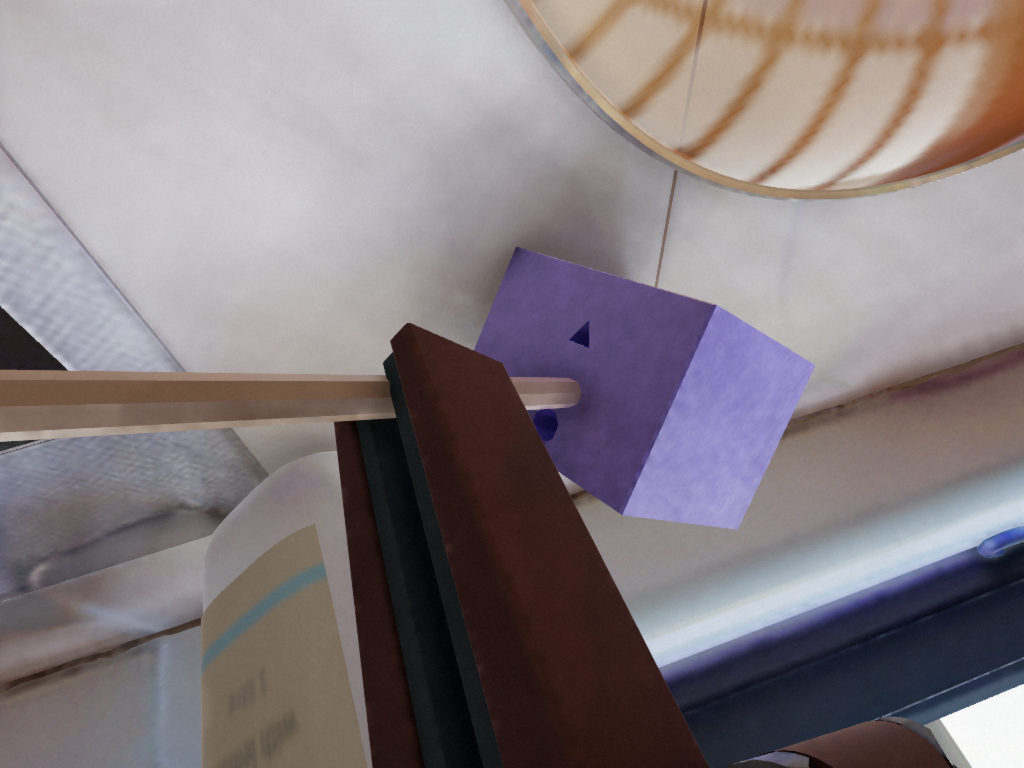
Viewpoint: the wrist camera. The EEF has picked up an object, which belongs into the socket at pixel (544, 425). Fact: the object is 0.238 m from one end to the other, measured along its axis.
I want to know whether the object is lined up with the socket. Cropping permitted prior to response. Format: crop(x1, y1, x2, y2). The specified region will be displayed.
crop(440, 300, 680, 540)
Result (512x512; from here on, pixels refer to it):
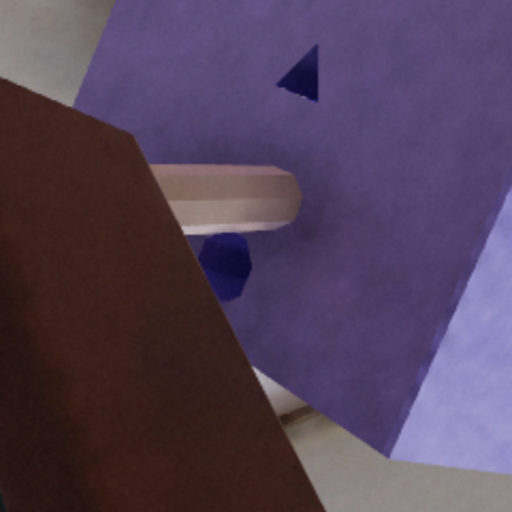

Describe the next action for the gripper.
Tilt the object's tail end 9.2° toward the top of the picture and 16.7° away from the viewer, pivoting on its leading end. Shift the object 9 mm toward the bottom of the picture and 8 mm away from the viewer. Then slide it straight in.
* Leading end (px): [274, 197]
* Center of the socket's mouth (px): [222, 267]
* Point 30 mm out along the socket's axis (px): [15, 215]
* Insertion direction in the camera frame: [0.71, 0.21, 0.67]
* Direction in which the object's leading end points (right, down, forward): [0.53, 0.00, 0.85]
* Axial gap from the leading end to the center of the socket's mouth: 4 mm
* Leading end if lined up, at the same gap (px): [200, 261]
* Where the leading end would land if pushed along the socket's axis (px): [295, 204]
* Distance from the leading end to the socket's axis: 12 mm
